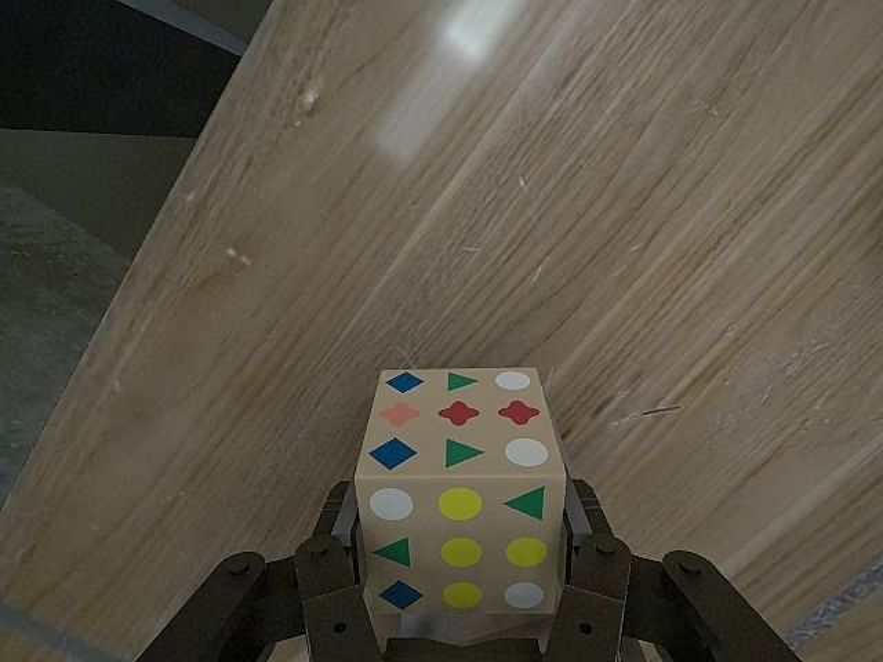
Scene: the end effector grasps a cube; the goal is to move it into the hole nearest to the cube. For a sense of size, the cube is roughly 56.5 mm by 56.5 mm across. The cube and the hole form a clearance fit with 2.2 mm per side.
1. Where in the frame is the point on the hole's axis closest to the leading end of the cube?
(464, 532)
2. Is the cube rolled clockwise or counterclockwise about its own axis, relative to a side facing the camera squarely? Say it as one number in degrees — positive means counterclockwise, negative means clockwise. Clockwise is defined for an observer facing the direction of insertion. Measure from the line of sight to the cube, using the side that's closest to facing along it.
0
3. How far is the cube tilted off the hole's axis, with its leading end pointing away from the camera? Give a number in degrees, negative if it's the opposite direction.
13
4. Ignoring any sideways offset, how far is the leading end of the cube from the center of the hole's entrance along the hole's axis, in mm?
14.9 mm
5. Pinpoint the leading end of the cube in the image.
(461, 541)
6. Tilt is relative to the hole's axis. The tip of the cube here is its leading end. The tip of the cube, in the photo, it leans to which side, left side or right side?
left
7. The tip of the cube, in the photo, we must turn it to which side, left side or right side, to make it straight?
right
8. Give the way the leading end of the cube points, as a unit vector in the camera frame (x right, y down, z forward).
[0.03, 0.90, 0.44]
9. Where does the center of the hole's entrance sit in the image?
(478, 562)
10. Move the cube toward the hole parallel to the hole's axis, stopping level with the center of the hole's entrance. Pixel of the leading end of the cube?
(476, 571)
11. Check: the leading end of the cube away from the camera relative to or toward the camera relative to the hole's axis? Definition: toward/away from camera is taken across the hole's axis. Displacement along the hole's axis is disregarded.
toward
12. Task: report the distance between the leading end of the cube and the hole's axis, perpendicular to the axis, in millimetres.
4.1 mm
